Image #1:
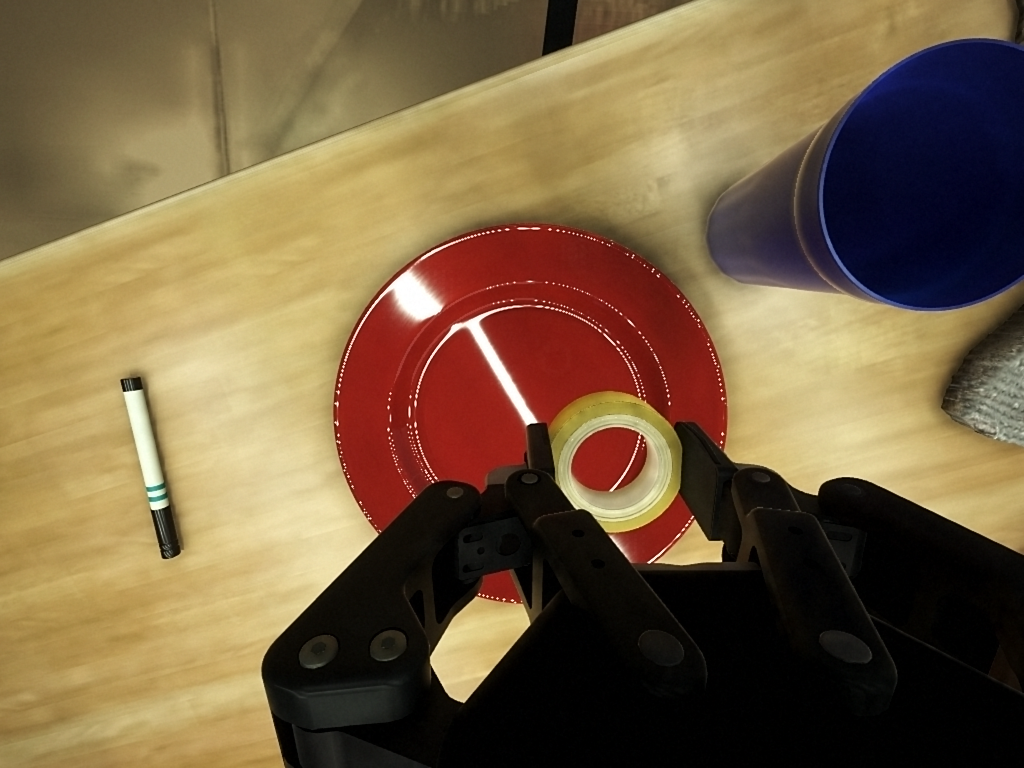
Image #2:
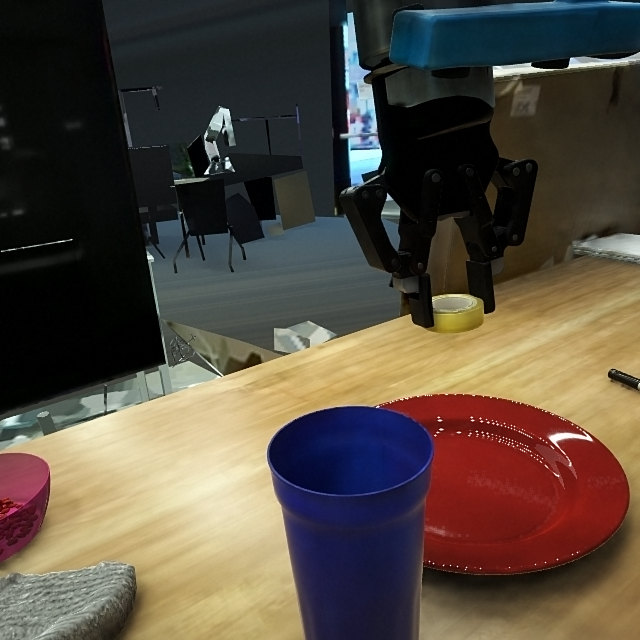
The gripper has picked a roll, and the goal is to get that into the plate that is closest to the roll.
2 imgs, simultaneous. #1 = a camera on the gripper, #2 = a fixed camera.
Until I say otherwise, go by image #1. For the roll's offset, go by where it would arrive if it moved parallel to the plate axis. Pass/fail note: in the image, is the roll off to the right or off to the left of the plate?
Off to the right
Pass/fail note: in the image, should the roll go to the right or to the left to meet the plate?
To the left
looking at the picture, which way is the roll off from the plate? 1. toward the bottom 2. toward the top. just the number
2
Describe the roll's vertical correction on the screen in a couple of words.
Move it down
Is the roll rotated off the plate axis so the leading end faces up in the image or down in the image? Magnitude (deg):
up, 1°
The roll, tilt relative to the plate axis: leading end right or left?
left
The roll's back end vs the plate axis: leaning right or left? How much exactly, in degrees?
right, 3°
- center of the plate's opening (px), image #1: (526, 426)
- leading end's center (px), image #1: (606, 453)
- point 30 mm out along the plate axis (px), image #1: (525, 439)
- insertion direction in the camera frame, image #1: [0.05, -0.19, 0.98]
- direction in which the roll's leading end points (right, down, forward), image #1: [0.00, -0.21, 0.98]
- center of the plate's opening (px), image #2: (461, 467)
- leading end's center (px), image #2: (451, 322)
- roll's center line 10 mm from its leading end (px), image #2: (451, 309)
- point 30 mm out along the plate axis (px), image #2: (462, 437)
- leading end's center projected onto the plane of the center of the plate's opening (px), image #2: (451, 498)
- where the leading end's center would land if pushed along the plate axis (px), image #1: (573, 376)
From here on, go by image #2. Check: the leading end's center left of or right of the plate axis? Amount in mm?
left, 8.4 mm
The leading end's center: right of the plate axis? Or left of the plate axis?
left
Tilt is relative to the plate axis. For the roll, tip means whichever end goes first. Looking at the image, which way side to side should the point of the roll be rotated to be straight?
Left
